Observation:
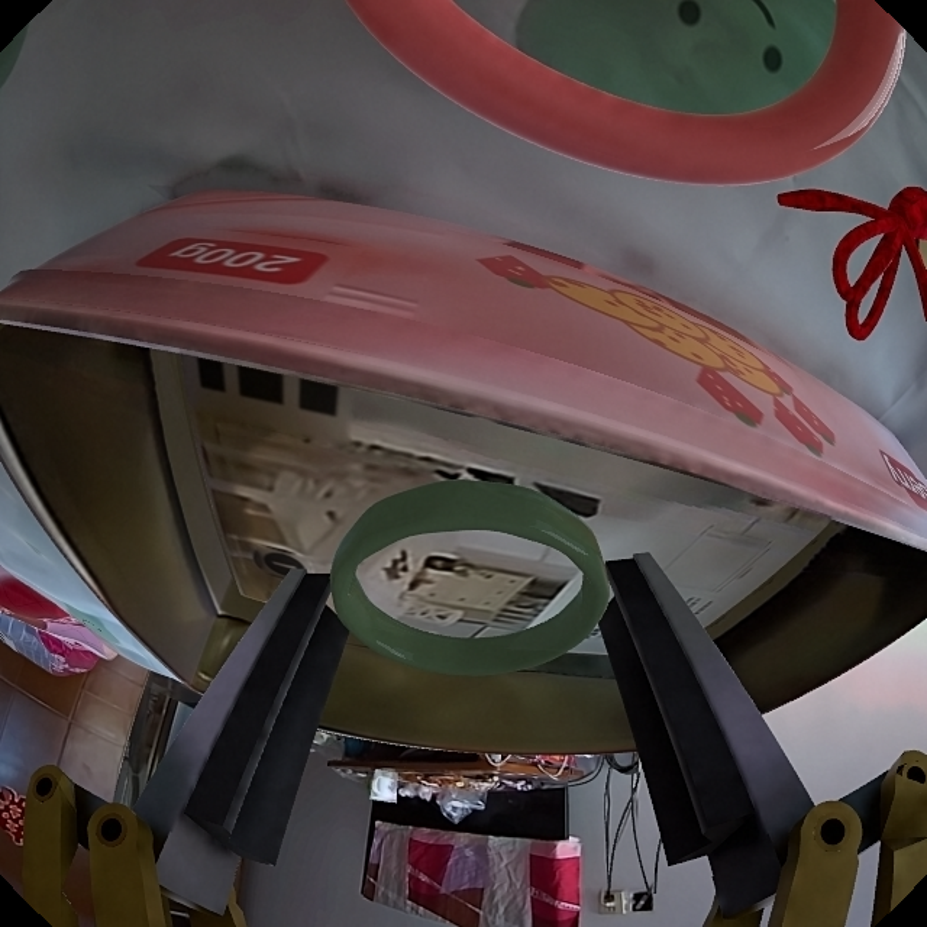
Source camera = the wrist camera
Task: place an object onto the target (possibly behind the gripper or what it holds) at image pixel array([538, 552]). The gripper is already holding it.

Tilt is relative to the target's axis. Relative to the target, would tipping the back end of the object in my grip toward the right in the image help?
No

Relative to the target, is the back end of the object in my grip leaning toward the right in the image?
Yes

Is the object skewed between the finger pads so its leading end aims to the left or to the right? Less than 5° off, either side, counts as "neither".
neither

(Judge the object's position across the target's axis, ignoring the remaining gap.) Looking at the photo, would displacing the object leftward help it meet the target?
No

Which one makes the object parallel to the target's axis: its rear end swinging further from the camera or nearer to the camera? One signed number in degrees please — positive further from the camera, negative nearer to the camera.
6.8

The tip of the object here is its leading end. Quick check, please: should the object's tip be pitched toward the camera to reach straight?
Yes

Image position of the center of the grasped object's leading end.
x=469, y=578

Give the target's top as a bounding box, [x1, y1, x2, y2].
[167, 210, 896, 659]

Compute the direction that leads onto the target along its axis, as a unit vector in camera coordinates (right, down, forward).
[0.05, -0.69, 0.73]

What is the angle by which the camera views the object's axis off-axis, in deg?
51.9

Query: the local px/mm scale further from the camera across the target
2.1

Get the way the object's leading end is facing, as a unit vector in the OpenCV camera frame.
[0.03, -0.59, 0.80]

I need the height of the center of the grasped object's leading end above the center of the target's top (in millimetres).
8.4

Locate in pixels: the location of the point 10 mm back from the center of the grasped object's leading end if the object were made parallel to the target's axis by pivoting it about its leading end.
x=468, y=612

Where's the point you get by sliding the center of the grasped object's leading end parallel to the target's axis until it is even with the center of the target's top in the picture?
x=471, y=552
